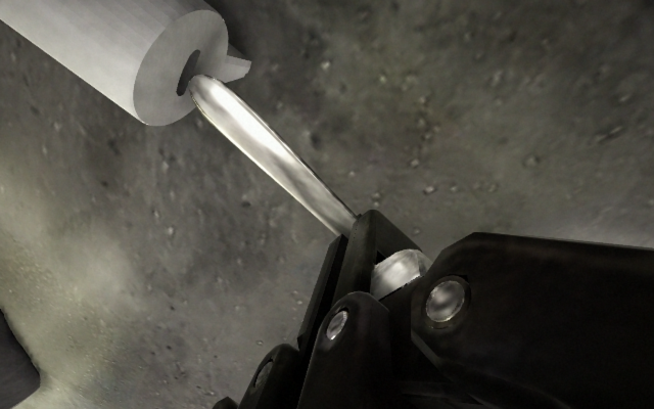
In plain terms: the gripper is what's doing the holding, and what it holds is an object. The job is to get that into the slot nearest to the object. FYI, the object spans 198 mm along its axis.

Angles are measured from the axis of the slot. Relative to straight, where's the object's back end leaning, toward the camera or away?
It's leaning toward the camera.
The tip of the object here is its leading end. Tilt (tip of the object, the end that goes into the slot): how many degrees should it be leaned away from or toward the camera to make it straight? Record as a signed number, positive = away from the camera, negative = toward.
-1.7°
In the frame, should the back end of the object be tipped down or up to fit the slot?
up
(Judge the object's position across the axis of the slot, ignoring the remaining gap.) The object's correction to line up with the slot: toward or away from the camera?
Toward
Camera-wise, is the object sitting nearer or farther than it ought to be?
farther
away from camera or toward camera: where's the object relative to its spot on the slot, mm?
away from camera, 2 mm
